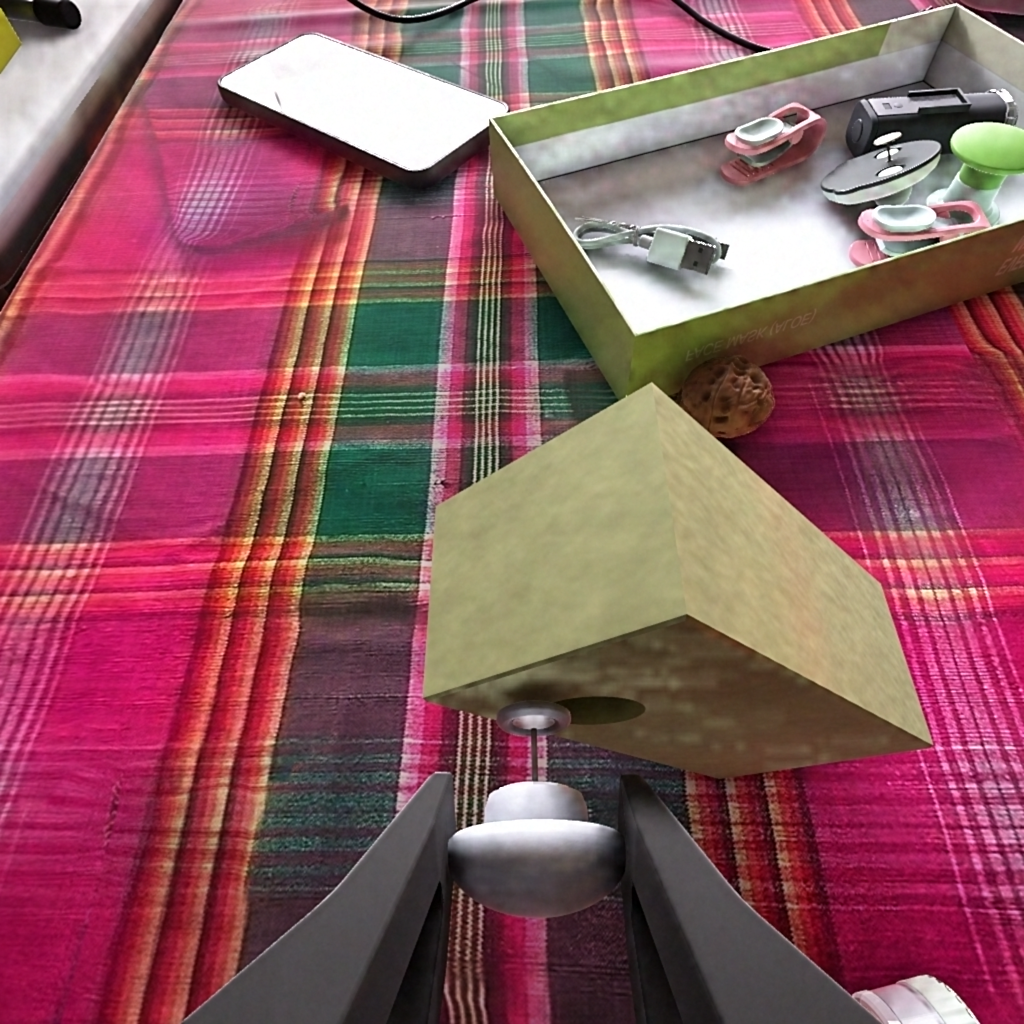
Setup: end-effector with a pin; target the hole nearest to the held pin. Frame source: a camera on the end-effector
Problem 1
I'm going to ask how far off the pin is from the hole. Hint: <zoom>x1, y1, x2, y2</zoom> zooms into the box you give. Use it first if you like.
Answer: <zoom>290, 600, 670, 980</zoom>
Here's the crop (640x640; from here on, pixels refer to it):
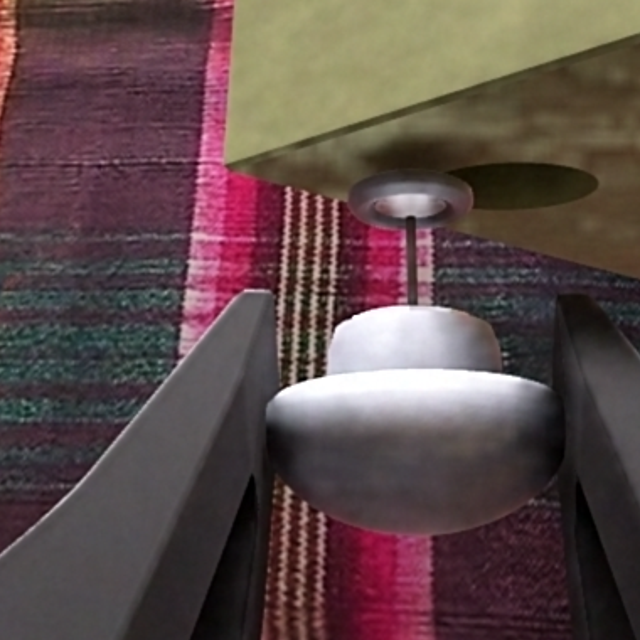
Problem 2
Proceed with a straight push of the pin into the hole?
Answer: No. Tilt the pin's rear end 5° away from the camera, pivoting on its leading end. Shift the pin 1.1 cm right and 1.2 cm away from the camera. Then push it straight in.
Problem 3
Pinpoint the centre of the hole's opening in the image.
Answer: (510, 187)
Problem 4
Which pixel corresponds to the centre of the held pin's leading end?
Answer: (409, 183)
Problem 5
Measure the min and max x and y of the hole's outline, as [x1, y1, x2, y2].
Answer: [423, 162, 598, 210]
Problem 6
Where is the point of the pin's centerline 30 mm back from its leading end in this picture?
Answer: (418, 530)
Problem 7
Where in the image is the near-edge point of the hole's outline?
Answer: (512, 162)
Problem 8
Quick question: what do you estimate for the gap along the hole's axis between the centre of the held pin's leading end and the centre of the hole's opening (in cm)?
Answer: 0.3 cm
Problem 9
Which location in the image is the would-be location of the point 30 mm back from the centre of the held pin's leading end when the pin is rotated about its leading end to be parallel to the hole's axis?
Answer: (416, 532)
